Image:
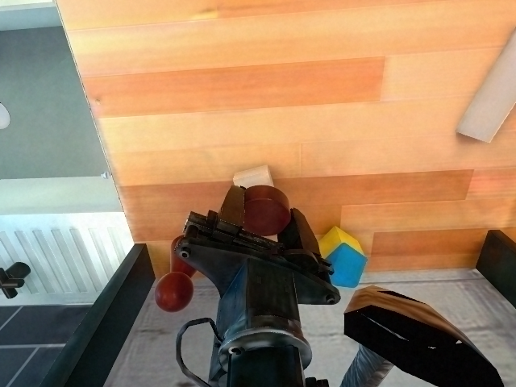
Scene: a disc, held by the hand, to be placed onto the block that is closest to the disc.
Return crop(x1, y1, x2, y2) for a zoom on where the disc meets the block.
crop(210, 150, 310, 250)
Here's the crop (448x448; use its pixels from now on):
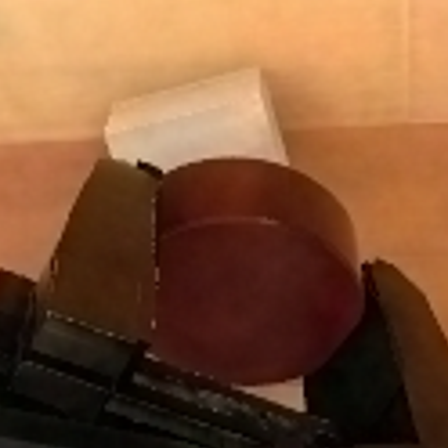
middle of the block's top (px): [204, 185]
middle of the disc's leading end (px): [239, 243]
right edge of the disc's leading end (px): [357, 251]
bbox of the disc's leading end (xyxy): [122, 152, 357, 322]
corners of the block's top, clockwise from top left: [102, 133], [262, 93], [302, 235], [150, 271]
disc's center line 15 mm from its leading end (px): [234, 307]
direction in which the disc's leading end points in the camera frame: [0.07, -0.67, 0.74]
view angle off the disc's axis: 44°
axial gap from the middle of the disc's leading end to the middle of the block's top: 18.4 mm
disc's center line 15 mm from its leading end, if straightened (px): [238, 287]
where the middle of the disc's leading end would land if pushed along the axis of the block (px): [240, 195]
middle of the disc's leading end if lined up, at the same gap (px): [200, 232]

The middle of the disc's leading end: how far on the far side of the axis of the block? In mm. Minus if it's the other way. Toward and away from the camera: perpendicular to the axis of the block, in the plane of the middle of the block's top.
1.6

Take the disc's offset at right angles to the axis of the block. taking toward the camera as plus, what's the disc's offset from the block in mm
-1.6 mm

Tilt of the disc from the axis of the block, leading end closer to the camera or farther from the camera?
closer
